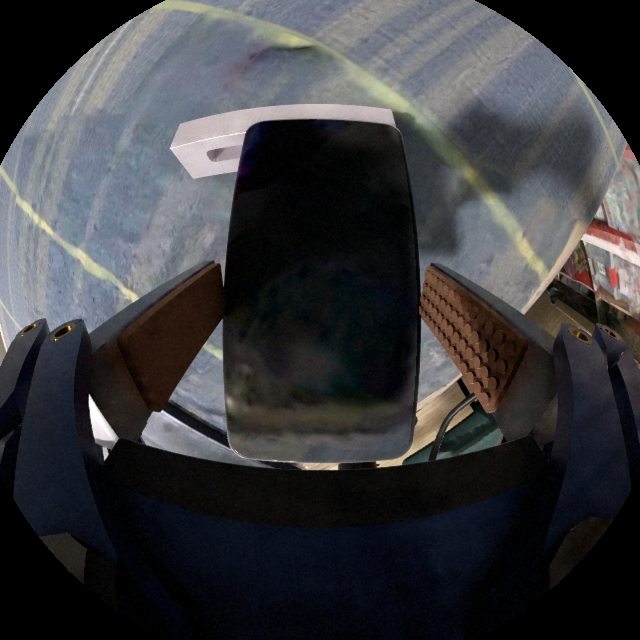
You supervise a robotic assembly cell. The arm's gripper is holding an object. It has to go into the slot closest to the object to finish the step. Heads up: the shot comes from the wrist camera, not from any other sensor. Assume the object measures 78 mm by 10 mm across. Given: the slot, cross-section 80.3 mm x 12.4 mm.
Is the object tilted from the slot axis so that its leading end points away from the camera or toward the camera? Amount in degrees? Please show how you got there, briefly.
Leading end at (324,122)
50 mm back along its center line: (323,202)
If it were straight, that would be at (325,200)
The difference has a component of 2.4 px away from the camera
At about 1.25 px/mm, that's 2.4 / 1.25 = 1.9 mm
Its back end leans asin(1.9 / 50) = 2° that way, so its leading end points toward the camera
Answer: Toward, 2°
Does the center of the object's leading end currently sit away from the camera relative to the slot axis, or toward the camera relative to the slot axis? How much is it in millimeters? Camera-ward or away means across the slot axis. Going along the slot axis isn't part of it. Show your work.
Leading end at (324,122), slot at (270,148)
Gap along the axis ≈ 3.1 mm
Pushed straight in, it lands at (324,119)
Its miss has a component of 31.8 px toward the camera
Scale that way ≈ 1.21 px/mm
Offset = 31.8 / 1.21 = 26.3 mm
Answer: Toward, 26.3 mm
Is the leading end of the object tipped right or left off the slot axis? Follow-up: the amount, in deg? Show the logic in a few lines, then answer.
Leading end at (324,122)
50 mm back along its center line: (323,202)
If it were straight, that would be at (325,200)
The difference has a component of 0.9 px left
At about 2.4 px/mm, that's 0.9 / 2.4 = 0.4 mm
Its back end leans asin(0.4 / 50) = 0° that way
Answer: 0°
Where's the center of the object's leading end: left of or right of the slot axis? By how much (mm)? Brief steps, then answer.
Leading end at (324,122), slot at (270,148)
Gap along the axis ≈ 3.1 mm
Pushed straight in, it lands at (324,119)
Its miss has a component of 51.2 px right
Scale that way ≈ 1.83 px/mm
Offset = 51.2 / 1.83 = 28.0 mm
Answer: Right, 28.0 mm
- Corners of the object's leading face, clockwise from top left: (254,120), (393,123), (389,133), (257,131)
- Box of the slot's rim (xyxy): [206, 139, 339, 161]
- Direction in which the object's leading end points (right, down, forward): [0.01, -1.00, 0.02]
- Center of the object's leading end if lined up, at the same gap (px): (269,151)
